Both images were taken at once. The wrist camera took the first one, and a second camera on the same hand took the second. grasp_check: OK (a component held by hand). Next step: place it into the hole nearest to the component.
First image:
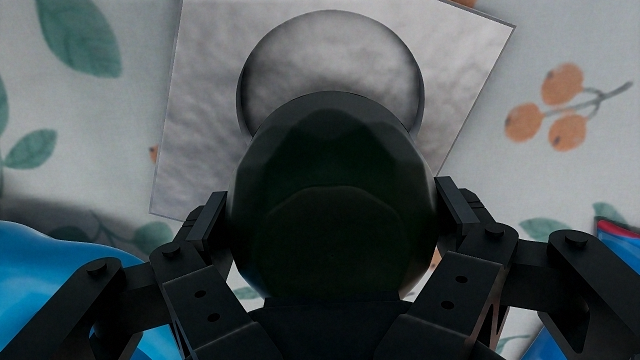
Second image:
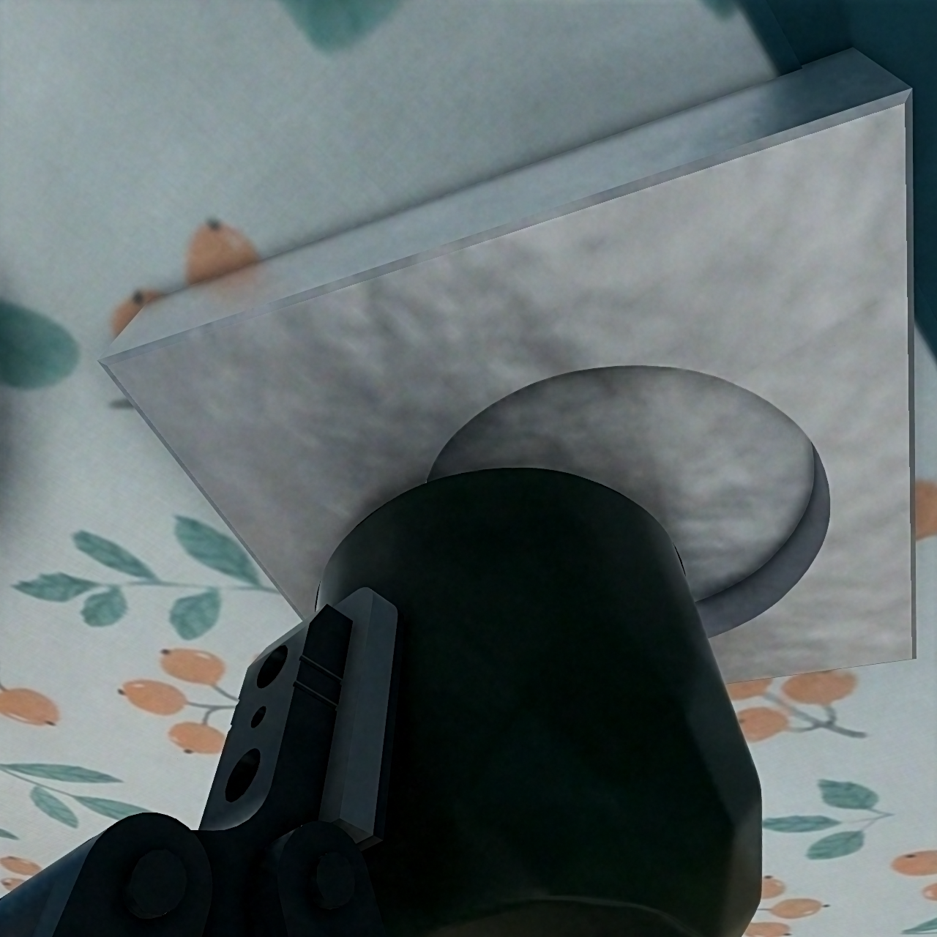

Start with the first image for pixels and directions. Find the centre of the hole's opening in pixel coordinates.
(330, 110)
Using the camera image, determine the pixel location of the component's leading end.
(331, 180)
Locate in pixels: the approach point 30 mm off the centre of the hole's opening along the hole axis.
(331, 139)
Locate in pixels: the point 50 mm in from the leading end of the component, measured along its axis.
(331, 229)
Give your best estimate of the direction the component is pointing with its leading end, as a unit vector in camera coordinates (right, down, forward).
[0.03, -0.32, 0.95]
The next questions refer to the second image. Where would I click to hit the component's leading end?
(502, 623)
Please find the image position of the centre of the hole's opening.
(616, 535)
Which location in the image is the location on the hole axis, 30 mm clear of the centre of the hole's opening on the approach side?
(628, 659)
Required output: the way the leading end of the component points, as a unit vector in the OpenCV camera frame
[-0.05, -0.54, 0.84]
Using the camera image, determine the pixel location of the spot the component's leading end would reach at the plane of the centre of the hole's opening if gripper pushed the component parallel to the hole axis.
(504, 588)
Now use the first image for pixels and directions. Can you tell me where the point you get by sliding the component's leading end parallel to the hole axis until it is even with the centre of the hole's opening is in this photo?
(331, 170)
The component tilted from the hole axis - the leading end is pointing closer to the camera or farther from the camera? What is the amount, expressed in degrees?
Farther, 10.8°
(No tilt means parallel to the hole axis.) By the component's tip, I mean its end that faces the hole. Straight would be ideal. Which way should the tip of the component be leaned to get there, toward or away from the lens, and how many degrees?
Toward the lens, 10.8°
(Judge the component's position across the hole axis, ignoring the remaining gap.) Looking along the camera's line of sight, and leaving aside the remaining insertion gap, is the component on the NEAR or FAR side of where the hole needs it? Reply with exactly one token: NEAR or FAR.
FAR
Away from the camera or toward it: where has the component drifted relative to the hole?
Away from it
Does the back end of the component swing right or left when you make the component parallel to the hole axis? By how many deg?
Right, 0.5°
